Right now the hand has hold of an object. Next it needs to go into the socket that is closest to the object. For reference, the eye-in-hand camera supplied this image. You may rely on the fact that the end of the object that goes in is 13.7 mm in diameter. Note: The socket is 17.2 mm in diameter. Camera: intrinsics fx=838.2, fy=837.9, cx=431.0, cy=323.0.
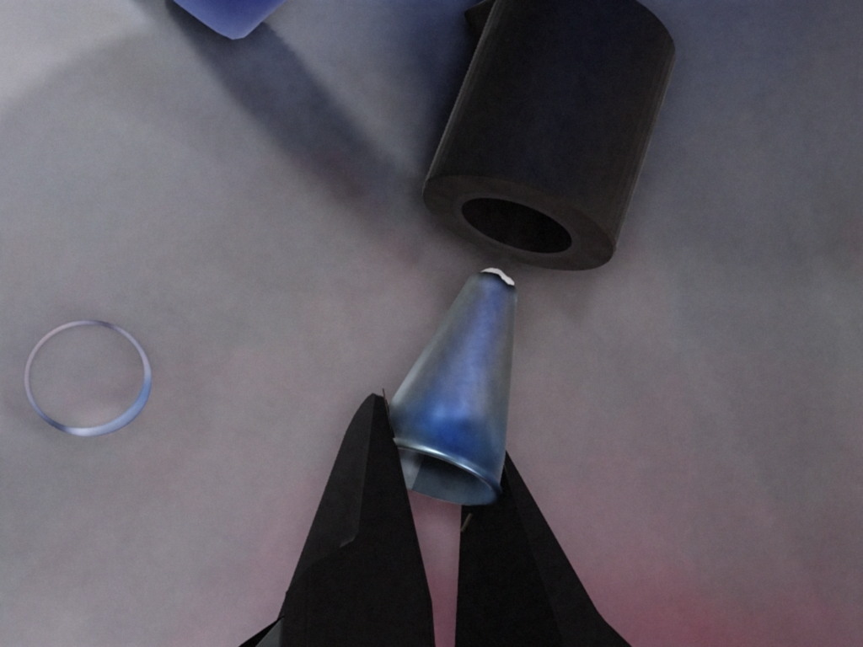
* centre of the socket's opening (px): (515, 226)
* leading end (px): (497, 275)
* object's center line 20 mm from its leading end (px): (455, 401)
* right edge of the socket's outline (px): (570, 245)
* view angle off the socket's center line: 68 degrees
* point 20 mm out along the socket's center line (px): (472, 349)
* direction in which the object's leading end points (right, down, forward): [0.31, -0.84, 0.44]
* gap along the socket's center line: 10.0 mm
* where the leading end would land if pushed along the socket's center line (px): (519, 212)
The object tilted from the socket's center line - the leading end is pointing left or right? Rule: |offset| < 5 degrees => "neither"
neither
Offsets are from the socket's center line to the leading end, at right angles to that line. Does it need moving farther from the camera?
Yes.
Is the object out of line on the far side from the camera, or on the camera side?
On the camera side, 5.8 mm.
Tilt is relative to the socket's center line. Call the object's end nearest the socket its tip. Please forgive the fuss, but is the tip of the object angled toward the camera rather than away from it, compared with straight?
No
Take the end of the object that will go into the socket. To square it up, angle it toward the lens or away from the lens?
Toward the lens
